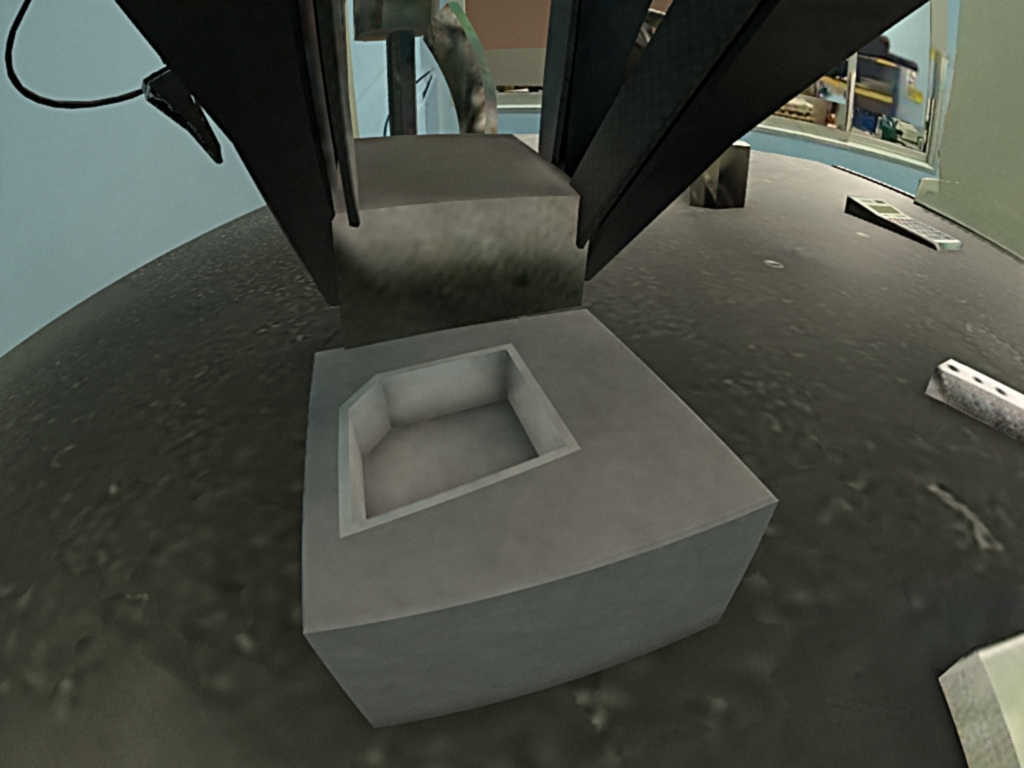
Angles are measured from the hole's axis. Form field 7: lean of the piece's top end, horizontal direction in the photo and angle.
Right, 4°
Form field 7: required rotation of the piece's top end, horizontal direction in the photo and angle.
Left, 4°
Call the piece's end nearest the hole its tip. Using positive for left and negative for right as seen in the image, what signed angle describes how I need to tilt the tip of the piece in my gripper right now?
-4°
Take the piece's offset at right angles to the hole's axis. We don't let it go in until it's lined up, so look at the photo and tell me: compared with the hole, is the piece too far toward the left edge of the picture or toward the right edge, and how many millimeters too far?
Toward the right edge, 3.3 mm
